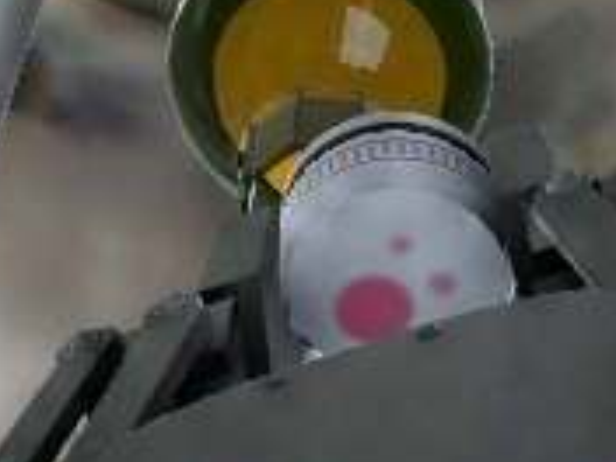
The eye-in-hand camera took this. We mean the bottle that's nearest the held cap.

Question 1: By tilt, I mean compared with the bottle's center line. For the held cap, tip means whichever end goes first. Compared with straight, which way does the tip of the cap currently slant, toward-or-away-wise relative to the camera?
Away from the camera

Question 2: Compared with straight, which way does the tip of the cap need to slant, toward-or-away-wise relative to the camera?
Toward the camera

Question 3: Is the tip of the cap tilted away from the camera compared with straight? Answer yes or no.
yes

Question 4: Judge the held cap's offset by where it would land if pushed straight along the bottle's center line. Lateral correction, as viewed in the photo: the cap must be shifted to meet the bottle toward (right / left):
Left

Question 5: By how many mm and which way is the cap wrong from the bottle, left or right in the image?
9.4 mm right

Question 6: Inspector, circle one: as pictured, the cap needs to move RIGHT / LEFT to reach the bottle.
Left

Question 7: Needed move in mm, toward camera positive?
-3.8 mm

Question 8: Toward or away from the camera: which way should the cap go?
Away from the camera
